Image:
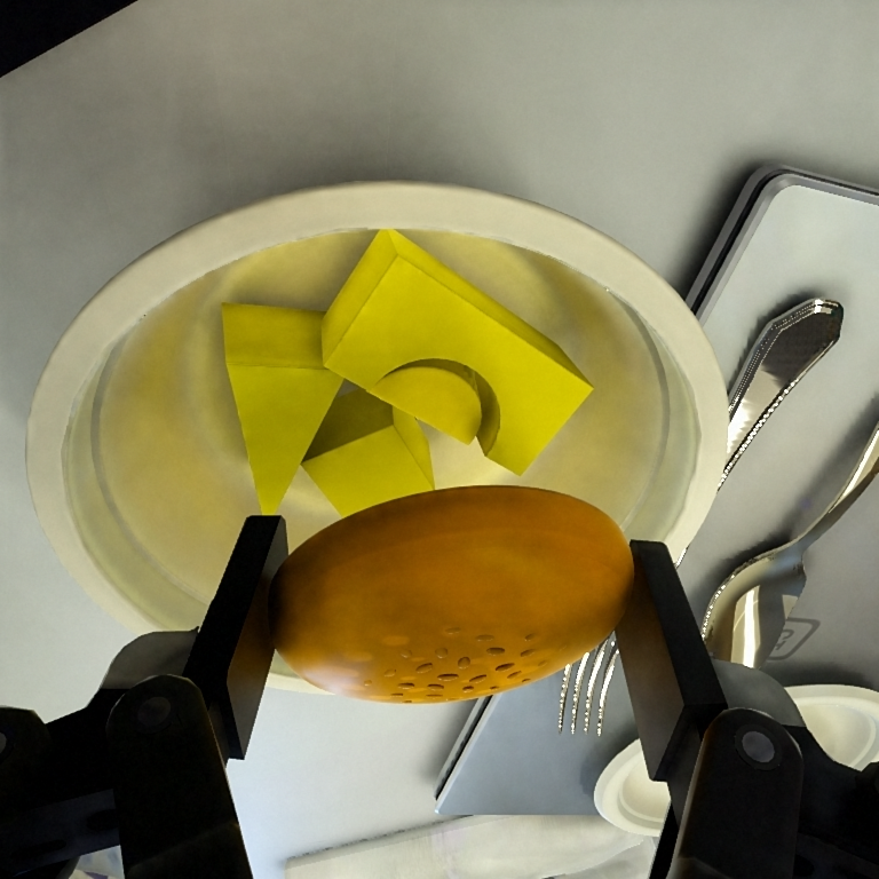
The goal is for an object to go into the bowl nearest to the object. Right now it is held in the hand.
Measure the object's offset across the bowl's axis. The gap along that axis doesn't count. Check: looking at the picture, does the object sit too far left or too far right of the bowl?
Too far right
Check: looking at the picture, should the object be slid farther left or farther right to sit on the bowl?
Farther left
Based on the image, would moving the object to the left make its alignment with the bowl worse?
No
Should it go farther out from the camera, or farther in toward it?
Farther out from the camera, 6.9 mm.
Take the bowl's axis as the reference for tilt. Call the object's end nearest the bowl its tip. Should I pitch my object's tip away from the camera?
Yes.
